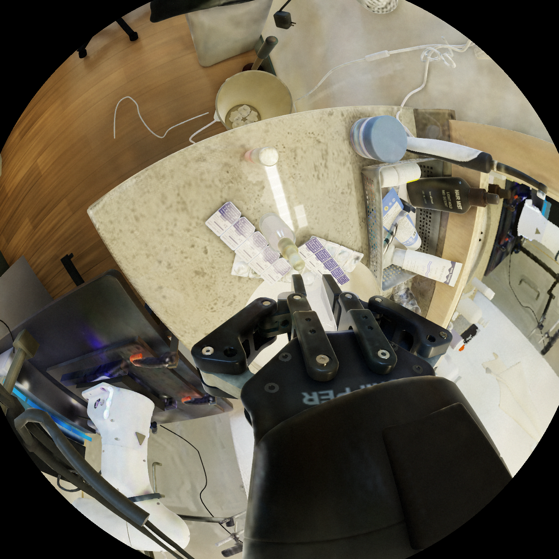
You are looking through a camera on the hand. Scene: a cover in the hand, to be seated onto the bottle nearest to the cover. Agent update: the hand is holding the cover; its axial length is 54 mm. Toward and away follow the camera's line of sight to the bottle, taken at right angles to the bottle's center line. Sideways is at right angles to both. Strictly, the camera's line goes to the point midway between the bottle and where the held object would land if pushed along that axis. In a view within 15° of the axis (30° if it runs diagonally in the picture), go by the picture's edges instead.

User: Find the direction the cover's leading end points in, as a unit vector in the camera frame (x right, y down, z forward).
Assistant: [-0.05, -0.60, 0.80]
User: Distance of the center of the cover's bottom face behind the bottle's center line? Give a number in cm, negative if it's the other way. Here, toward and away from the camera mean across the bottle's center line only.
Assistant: -0.3
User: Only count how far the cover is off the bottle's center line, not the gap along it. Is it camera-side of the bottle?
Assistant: Yes.
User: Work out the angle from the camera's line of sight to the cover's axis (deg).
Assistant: 39°
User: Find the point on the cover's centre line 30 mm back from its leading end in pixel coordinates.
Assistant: (316, 307)
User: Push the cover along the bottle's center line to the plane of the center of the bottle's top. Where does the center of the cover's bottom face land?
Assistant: (297, 264)
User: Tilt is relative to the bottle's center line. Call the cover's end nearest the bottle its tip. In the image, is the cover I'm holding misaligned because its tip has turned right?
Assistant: Yes
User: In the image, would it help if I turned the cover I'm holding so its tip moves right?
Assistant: No
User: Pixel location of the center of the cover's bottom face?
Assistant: (309, 281)
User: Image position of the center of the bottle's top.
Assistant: (299, 265)
